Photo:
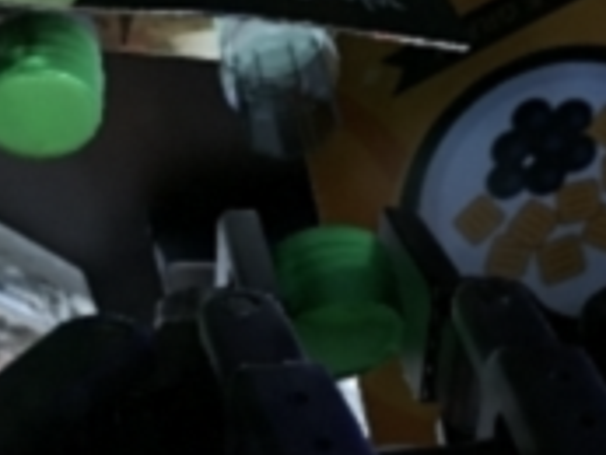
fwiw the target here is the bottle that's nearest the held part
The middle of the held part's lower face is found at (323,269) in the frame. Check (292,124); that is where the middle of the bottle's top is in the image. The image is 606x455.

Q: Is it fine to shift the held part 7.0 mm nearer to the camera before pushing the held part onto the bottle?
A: Not yet. Tilt the held part's back end 5° further from the camera, pivoting on its leading end. Then make that move, and guide it straight on.
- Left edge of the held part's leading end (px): (255,283)
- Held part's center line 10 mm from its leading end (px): (332,311)
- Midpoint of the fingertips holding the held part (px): (318,257)
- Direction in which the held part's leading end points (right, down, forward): [-0.08, -0.67, 0.74]
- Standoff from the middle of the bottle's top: 31.0 mm
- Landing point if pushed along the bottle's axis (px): (296,147)
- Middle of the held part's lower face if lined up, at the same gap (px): (320,247)
